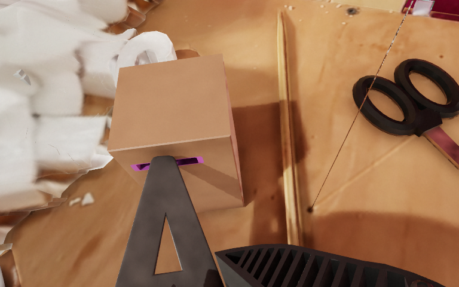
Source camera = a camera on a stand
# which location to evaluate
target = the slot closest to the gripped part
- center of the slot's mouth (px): (167, 163)
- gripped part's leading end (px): (163, 157)
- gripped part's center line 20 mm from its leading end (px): (165, 214)
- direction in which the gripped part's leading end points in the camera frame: [-0.14, -0.88, 0.45]
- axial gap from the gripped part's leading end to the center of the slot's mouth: 2 mm
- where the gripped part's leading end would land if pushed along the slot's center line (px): (163, 152)

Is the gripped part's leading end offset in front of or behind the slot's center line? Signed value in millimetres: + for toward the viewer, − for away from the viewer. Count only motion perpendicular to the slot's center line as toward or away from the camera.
+9

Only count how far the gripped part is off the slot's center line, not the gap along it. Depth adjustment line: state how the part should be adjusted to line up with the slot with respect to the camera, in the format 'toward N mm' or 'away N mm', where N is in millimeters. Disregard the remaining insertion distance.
away 9 mm

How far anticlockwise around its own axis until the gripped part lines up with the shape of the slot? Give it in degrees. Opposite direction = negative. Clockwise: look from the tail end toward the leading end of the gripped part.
+16.1

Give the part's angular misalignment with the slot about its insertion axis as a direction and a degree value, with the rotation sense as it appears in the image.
clockwise 16.1 deg

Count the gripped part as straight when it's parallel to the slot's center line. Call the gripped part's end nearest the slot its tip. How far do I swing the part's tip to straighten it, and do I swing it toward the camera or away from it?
3.3°, away from the camera

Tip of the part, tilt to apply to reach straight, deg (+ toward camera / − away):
-3.3°

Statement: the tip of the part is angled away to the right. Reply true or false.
false
